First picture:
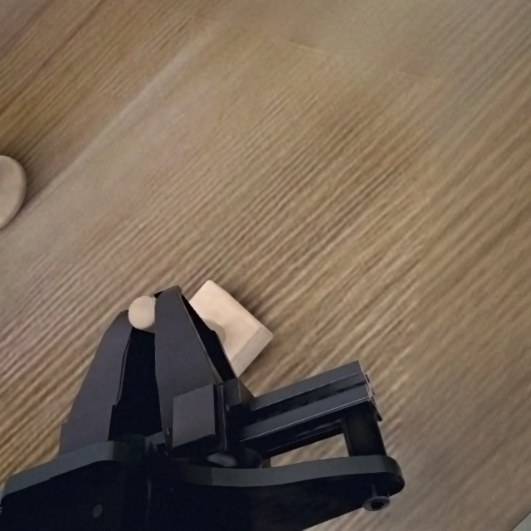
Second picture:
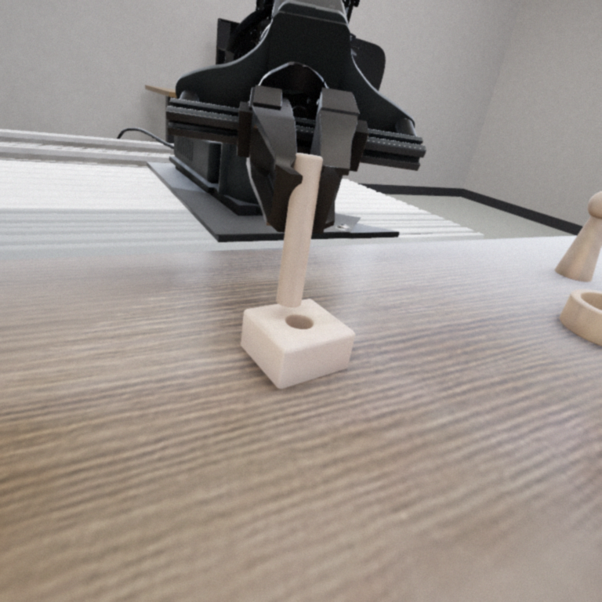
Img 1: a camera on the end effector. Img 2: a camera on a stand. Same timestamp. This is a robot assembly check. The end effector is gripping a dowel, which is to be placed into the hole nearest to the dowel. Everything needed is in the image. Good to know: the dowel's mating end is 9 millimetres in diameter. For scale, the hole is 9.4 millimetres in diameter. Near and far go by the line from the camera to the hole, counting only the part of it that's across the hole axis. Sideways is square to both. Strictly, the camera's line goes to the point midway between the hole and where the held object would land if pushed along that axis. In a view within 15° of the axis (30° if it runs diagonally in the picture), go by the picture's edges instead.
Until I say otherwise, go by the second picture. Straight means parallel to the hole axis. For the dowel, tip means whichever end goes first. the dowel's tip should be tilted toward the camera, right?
no
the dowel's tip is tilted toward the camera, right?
yes
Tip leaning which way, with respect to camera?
Toward the camera.
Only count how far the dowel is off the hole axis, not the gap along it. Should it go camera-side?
Yes.
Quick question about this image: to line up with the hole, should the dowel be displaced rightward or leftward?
It should be displaced rightward.
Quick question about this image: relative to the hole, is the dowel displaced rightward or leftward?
It's displaced leftward.
